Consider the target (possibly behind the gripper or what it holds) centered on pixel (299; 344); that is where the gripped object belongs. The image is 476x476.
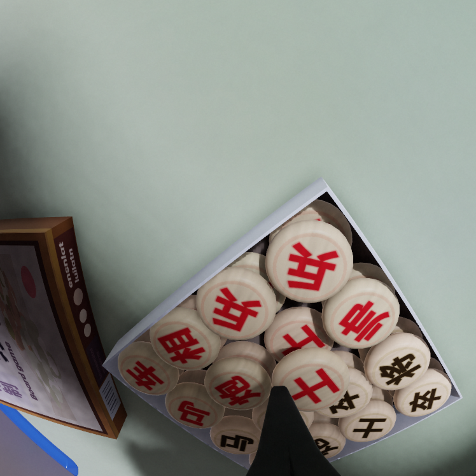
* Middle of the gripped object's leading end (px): (310, 373)
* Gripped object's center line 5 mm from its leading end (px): (311, 382)
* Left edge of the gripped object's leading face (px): (274, 375)
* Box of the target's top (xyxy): [266, 317, 333, 368]
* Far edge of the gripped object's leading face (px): (311, 398)
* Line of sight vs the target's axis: 39°
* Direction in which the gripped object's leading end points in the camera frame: [0.00, -0.42, 0.91]
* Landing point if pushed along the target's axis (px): (308, 353)
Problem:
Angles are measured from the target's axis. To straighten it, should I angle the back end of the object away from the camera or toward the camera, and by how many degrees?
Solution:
Away from the camera, 3 degrees
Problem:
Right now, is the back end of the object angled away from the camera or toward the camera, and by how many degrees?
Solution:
Toward the camera, 3 degrees
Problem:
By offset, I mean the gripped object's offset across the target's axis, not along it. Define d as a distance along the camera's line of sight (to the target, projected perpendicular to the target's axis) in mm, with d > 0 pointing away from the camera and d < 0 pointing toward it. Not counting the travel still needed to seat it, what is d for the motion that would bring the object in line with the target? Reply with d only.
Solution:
-4
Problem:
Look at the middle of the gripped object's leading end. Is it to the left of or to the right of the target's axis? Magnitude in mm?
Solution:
Right, 3 mm
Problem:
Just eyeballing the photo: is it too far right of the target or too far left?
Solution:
It's too far right.
